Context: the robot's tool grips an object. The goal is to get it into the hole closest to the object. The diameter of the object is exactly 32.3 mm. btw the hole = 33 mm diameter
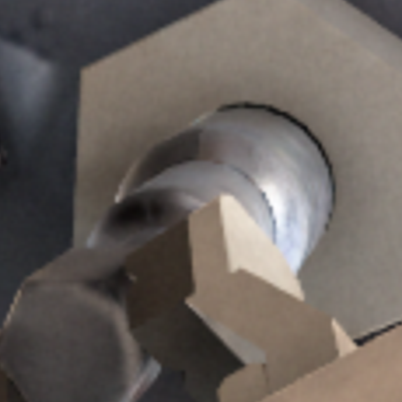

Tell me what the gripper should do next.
It's lined up and straight, so slide it straight in.
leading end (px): [246, 193]
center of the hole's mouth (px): [248, 189]
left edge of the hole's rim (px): [163, 186]
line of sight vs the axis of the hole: 15 degrees
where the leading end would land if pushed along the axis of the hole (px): [249, 190]
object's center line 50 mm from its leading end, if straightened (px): [181, 250]
